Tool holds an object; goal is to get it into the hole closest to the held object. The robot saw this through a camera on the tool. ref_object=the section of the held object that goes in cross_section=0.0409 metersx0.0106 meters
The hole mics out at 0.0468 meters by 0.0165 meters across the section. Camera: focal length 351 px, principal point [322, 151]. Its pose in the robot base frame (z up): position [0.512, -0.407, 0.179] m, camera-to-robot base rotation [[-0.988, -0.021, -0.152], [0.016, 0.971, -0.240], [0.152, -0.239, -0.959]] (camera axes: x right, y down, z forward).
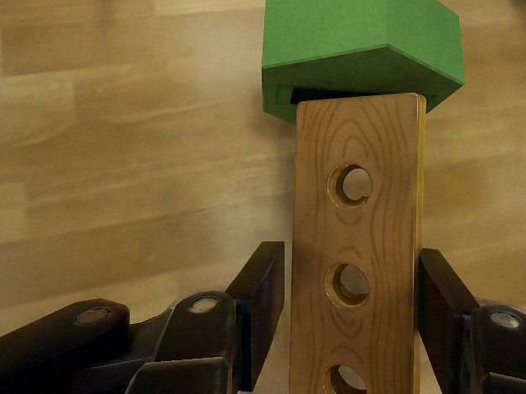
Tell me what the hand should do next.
Swing the object's back end 13° nearer to the camera, pivoting on its leading end. Turn it 36° clockwise, as seen from its back end. Shift the object 19.6 mm further from the camera. Then push it straight in.
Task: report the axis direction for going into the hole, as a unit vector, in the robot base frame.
[-0.03, -1.00, 0.00]
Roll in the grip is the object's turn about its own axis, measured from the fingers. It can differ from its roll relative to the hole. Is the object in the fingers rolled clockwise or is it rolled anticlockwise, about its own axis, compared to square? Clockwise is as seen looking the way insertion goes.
anticlockwise
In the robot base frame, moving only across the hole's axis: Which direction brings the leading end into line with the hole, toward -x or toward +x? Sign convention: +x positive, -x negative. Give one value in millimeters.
-3.3
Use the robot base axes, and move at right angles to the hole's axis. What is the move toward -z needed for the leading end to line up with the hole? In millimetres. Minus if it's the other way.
+19.4
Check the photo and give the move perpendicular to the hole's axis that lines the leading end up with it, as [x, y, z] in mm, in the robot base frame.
[-3.3, 0.1, -19.4]
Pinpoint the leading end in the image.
[357, 95]
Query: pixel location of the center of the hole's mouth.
[353, 100]
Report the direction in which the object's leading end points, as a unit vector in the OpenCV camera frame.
[0.02, -1.00, 0.02]
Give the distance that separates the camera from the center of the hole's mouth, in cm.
13.4 cm
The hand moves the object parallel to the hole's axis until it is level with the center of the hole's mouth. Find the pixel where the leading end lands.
[357, 76]
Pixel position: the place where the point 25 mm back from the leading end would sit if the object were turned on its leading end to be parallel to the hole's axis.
[358, 173]
